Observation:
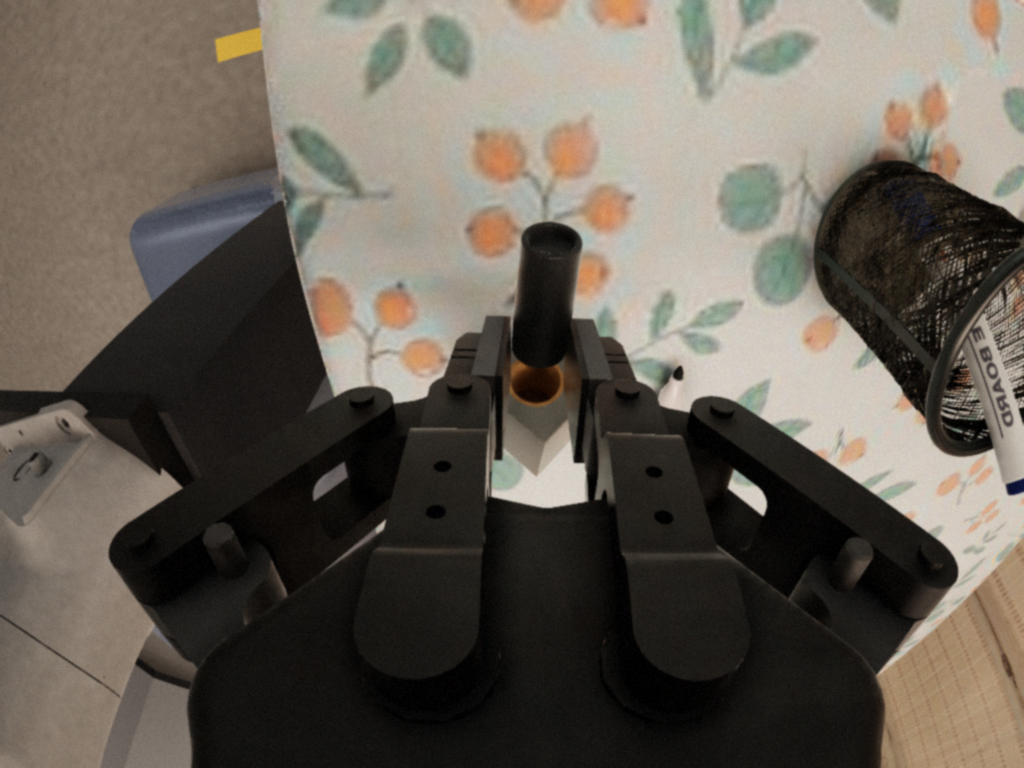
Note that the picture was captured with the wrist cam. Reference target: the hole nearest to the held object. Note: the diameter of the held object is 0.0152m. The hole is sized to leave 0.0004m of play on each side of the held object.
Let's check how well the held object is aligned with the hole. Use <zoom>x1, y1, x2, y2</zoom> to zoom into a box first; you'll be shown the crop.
<zoom>400, 180, 670, 450</zoom>
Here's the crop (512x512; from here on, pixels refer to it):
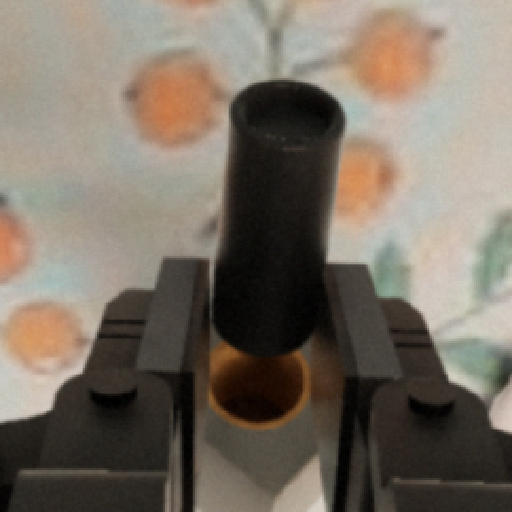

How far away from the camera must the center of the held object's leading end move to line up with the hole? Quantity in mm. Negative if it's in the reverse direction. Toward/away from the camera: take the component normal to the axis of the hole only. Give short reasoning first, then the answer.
Leading end at (263, 317), hole at (256, 379)
Gap along the axis ≈ 23.4 mm
Pushed straight in, it lands at (253, 389)
Its miss has a component of 10.5 px toward the camera
Scale that way ≈ 5.29 px/mm
Offset = 10.5 / 5.29 = 2.0 mm
=> 2.0

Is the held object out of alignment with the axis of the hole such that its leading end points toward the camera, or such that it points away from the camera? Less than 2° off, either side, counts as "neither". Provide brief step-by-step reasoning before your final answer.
If it were straight, the held object would be seen about 31° from end-on
It's seen about 42° from end-on
Its tail end leans 42 - 31 = 11° away from the camera, so its leading end points toward the camera
=> toward
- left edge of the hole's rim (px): (209, 372)
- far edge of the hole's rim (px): (262, 338)
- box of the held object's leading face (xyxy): [211, 279, 315, 358]
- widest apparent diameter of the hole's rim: 95 px
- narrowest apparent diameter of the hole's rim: 84 px
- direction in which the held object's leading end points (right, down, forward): [-0.04, 0.60, 0.80]
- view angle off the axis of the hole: 28°
